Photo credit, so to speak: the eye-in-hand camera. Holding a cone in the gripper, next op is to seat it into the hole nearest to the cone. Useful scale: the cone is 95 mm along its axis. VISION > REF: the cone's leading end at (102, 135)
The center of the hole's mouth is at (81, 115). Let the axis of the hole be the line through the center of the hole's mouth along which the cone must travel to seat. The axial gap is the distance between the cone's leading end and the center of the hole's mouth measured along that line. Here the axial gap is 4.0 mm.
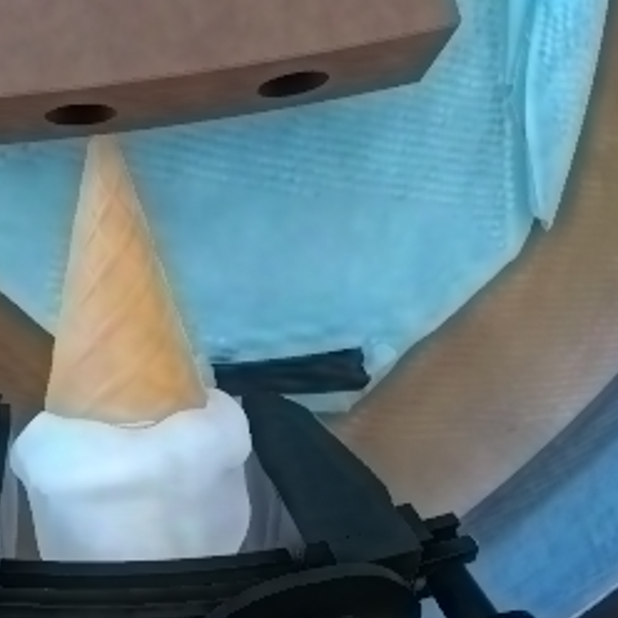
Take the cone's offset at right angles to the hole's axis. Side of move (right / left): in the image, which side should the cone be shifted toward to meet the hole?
Left
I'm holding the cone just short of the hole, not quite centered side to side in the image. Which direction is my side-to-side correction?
Leftward.
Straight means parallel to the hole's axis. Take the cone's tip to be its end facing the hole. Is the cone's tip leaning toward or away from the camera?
It's leaning toward the camera.
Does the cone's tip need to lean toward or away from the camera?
It needs to lean away from the camera.
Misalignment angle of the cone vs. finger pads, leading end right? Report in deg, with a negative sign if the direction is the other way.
-4
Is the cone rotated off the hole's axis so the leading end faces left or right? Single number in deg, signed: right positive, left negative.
0
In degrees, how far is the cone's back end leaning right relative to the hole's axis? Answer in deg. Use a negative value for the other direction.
0
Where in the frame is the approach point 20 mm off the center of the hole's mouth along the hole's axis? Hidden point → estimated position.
(88, 216)
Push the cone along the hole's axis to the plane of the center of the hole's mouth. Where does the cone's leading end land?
(100, 116)
